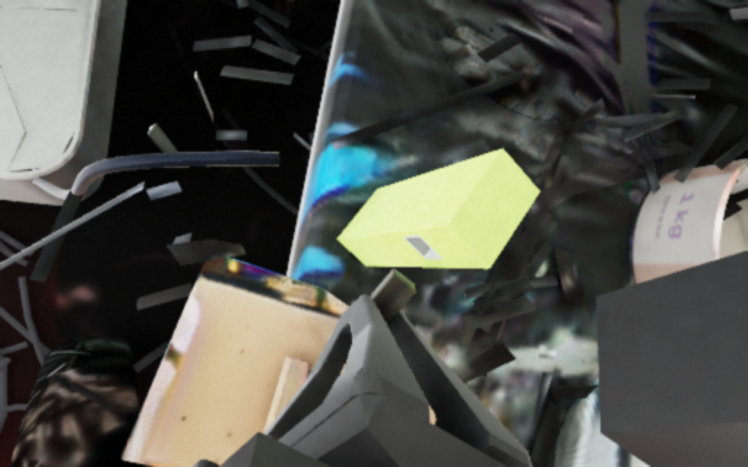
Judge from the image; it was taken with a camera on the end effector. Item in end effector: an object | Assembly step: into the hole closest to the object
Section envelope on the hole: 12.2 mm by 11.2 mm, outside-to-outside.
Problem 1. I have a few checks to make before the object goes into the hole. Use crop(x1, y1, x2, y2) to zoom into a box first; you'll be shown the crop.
crop(340, 200, 490, 350)
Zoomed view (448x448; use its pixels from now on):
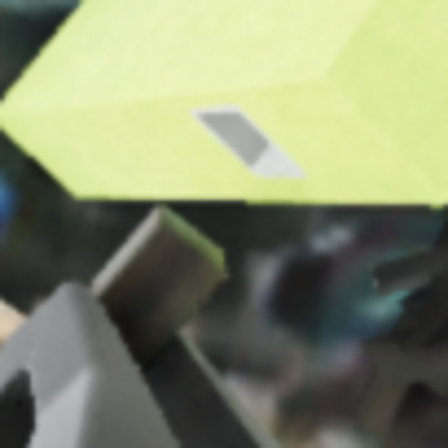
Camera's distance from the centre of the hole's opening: 19.1 cm
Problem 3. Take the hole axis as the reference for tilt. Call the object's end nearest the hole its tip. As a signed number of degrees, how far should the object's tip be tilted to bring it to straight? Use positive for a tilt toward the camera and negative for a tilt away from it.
-27°
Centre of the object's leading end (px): (193, 237)
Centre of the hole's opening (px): (246, 142)
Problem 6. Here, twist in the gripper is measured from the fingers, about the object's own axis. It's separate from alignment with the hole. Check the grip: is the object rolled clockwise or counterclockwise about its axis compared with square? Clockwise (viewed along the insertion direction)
Counterclockwise
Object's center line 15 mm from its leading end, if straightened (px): (126, 329)
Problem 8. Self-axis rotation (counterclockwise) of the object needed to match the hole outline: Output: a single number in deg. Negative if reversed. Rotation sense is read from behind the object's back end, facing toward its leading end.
-12
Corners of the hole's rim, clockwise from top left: (195, 114), (237, 111), (298, 171), (254, 171)
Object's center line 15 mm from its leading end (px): (121, 322)
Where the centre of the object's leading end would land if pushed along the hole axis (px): (262, 143)
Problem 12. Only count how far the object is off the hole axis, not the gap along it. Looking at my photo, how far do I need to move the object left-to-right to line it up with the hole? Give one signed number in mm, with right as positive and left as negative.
-2 mm
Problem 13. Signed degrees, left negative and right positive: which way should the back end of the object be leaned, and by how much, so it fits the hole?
+4°
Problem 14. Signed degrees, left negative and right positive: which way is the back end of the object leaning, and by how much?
-4°
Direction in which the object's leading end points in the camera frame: [0.62, -0.77, -0.16]
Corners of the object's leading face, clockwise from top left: (160, 201), (224, 251), (229, 274), (161, 222)
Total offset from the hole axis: 4 mm
